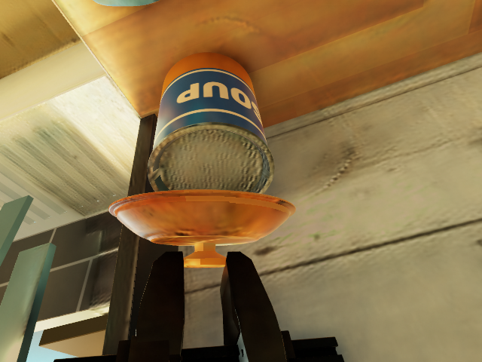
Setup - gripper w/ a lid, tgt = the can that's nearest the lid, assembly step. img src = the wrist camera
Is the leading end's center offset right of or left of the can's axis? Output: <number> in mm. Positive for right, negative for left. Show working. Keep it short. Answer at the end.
Leading end at (205, 213), can at (212, 176)
Gap along the axis ≈ 24.9 mm
Pushed straight on, it lands at (204, 175)
Its miss has a component of 7.7 px left
Scale that way ≈ 1.89 px/mm
Offset = 7.7 / 1.89 = 4.1 mm
Answer: -4.1
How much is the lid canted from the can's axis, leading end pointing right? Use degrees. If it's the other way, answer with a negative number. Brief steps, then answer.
Leading end at (205, 213)
20 mm back along its center line: (205, 256)
If it were straight, that would be at (206, 250)
The difference has a component of 2.0 px left
At about 2.29 px/mm, that's 2.0 / 2.29 = 0.9 mm
Its rear end leans asin(0.9 / 20) = 3° that way, so its leading end points right
Answer: 3
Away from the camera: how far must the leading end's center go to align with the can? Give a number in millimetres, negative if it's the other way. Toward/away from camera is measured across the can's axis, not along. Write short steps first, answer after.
Leading end at (205, 213), can at (212, 176)
Gap along the axis ≈ 24.9 mm
Pushed straight on, it lands at (204, 175)
Its miss has a component of 1.2 px toward the camera
Scale that way ≈ 1.32 px/mm
Offset = 1.2 / 1.32 = 0.9 mm
Answer: 0.9
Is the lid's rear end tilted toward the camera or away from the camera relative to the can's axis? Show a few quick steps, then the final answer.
If it were straight, the lid would be seen about 53° from end-on
It's seen about 79° from end-on
Its rear end leans 79 - 53 = 26° away from the camera, so its leading end points toward the camera
Answer: away
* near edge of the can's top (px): (211, 123)
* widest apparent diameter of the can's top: 128 px
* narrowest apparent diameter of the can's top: 90 px
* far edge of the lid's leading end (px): (208, 226)
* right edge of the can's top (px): (274, 174)
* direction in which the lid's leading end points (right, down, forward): [-0.02, -0.96, 0.30]
